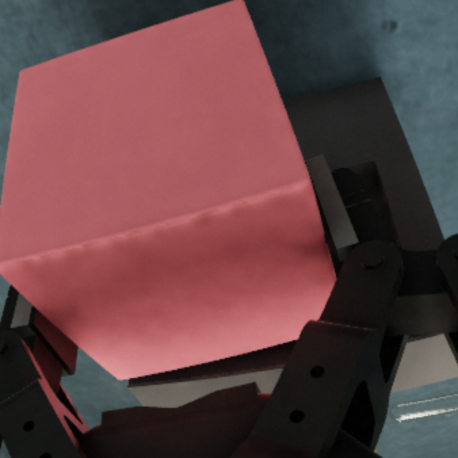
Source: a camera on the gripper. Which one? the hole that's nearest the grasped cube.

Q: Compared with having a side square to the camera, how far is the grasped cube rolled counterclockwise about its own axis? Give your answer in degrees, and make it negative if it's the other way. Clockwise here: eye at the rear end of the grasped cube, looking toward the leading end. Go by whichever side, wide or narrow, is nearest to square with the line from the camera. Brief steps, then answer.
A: Across its leading end, its midline runs from x=113, y=288 to x=317, y=233
Square to the camera, that would run from x=118, y=312 to x=306, y=211
So it's rolled about 16° clockwise
Final answer: -16

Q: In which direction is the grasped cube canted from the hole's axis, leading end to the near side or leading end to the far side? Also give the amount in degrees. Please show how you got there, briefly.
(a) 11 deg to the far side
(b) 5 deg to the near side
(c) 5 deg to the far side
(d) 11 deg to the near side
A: Leading end at x=213, y=263
50 mm back along its center line: x=162, y=169
If it were straight, that would be at x=160, y=146
The difference has a component of 20.1 px to the near side
At about 2.09 px/mm, that's 20.1 / 2.09 = 9.6 mm
Its rear end leans asin(9.6 / 50) = 11° that way, so its leading end points to the far side
Final answer: a

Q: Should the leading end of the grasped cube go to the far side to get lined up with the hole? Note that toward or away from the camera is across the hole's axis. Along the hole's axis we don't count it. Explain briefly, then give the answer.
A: Leading end at x=213, y=263, hole at x=292, y=245
Gap along the axis ≈ 9.4 mm
Pushed straight in, it lands at x=221, y=281
Its miss has a component of 7.4 px to the near side
Scale that way ≈ 2.13 px/mm
Offset = 7.4 / 2.13 = 3.5 mm
Final answer: yes

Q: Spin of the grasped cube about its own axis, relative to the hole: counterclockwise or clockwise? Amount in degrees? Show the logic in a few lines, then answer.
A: Across its leading end, its midline runs from x=113, y=288 to x=317, y=233
Matched to the hole, that would run from x=113, y=278 to x=319, y=243
So it's rolled about 6° counterclockwise
Final answer: 6 deg counterclockwise

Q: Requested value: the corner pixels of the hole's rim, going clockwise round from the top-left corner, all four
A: x=197, y=199, x=375, y=158, x=416, y=303, x=187, y=346

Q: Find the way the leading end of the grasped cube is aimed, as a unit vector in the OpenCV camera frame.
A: [0.28, 0.71, 0.65]

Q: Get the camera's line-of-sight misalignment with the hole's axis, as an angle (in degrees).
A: 44
